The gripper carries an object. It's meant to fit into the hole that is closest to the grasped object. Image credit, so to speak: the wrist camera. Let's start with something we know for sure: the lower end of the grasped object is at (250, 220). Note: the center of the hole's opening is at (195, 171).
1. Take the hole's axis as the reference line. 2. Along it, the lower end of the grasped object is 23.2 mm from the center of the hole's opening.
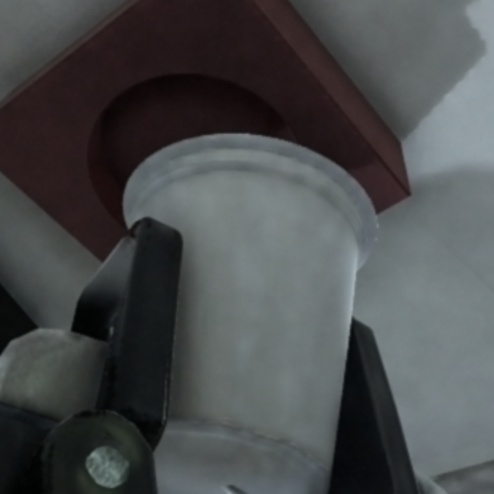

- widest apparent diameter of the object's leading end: 255 px
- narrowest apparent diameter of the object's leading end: 160 px
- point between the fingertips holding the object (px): (234, 303)
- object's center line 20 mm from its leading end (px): (234, 311)
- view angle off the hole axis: 35°
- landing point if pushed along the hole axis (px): (261, 158)
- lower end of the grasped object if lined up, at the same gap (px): (174, 234)
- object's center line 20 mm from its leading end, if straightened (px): (238, 293)

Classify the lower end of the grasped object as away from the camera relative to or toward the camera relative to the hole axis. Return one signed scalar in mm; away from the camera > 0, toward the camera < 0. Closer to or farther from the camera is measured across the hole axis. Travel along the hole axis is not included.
-8.0

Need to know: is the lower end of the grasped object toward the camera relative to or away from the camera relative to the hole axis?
toward

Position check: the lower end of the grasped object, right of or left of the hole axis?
right

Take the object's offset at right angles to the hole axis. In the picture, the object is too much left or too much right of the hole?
Too much right

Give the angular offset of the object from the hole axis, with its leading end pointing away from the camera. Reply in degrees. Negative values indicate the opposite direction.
-14

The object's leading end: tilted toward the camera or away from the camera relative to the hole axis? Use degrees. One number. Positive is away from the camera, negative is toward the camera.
-14
